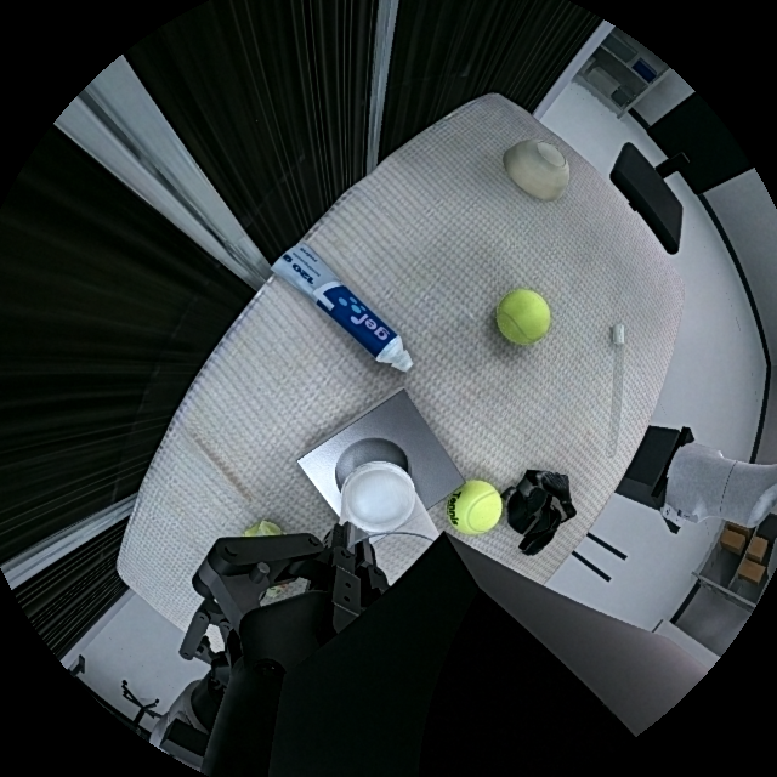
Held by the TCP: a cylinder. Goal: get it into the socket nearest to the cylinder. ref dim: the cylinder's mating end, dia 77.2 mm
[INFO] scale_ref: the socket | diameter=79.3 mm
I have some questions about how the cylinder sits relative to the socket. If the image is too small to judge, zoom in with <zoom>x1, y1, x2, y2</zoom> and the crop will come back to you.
<zoom>280, 420, 520, 660</zoom>
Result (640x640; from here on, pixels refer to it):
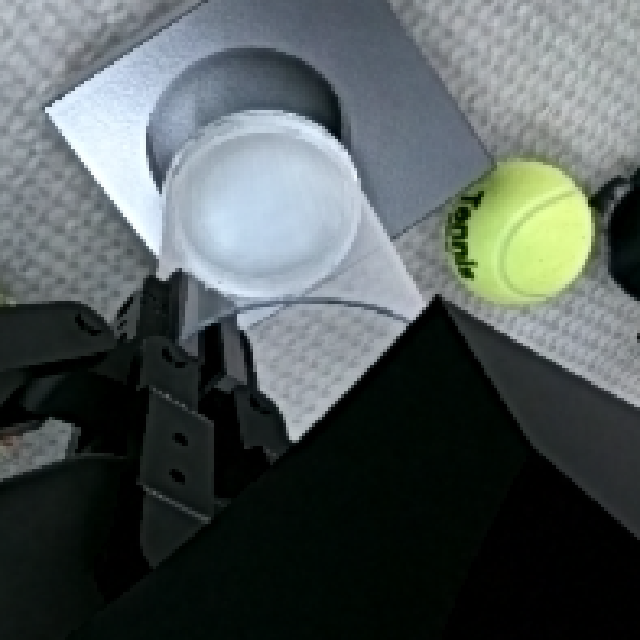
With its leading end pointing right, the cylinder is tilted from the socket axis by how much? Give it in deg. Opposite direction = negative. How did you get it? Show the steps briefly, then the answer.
Leading end at (261, 202)
50 mm back along its center line: (272, 259)
If it were straight, that would be at (271, 256)
The difference has a component of 0.0 px left
At about 3.04 px/mm, that's 0.0 / 3.04 = 0.0 mm
Its back end leans asin(0.0 / 50) = 0° that way
Final answer: 0
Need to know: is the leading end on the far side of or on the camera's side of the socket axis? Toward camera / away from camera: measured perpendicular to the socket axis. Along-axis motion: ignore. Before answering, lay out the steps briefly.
Leading end at (261, 202), socket at (249, 147)
Gap along the axis ≈ 1.0 mm
Pushed straight in, it lands at (261, 201)
Its miss has a component of 55.1 px away from the camera
Scale that way ≈ 2.39 px/mm
Offset = 55.1 / 2.39 = 23.1 mm
Final answer: Far side
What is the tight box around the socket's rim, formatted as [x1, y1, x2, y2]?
[146, 47, 351, 239]
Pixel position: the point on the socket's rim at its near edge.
(232, 48)
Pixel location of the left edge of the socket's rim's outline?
(147, 163)
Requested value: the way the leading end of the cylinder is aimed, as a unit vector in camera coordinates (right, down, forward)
[-0.10, -0.04, 0.99]
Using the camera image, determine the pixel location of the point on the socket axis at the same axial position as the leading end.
(249, 148)
